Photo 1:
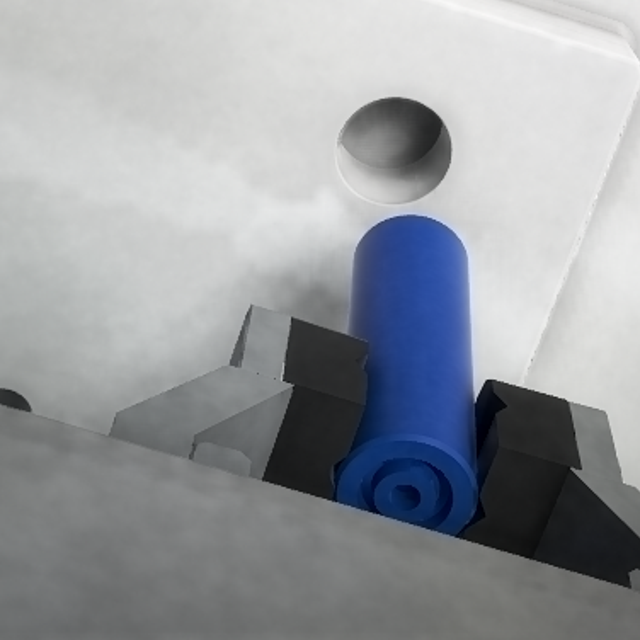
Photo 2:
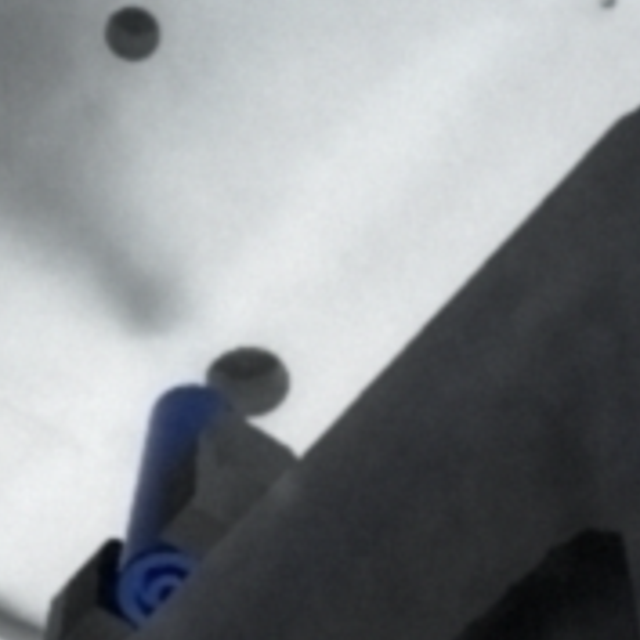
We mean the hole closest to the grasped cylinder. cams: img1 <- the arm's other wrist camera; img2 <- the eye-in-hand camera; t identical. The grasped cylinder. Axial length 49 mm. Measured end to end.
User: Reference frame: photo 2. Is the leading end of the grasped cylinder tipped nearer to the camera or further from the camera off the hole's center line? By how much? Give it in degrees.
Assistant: Further, 6°

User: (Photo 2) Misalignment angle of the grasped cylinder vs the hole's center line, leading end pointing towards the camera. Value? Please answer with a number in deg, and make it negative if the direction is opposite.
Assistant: -6

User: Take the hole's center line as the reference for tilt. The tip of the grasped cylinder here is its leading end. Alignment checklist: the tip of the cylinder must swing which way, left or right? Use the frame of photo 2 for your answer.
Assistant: left

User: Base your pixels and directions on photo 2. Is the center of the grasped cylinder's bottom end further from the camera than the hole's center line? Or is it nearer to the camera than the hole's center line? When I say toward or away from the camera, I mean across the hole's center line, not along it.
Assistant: Nearer

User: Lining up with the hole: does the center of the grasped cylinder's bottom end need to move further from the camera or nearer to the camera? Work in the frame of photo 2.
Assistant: Further
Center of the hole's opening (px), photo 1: (394, 152)
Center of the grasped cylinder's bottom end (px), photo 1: (410, 264)
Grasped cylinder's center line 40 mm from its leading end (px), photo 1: (406, 444)
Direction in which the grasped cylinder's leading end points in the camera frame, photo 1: [0.03, -0.36, 0.93]
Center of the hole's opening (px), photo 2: (247, 383)
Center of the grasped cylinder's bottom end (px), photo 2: (192, 421)
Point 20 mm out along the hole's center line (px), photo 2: (249, 445)
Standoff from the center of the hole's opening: 15.2 mm
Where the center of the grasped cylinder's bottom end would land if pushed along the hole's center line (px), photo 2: (194, 375)
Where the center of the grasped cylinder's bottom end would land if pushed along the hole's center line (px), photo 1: (403, 217)

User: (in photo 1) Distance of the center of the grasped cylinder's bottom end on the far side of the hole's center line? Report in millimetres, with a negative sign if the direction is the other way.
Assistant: 10.6

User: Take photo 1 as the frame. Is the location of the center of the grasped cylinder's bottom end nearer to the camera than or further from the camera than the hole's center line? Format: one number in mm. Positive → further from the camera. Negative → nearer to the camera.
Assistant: 10.6
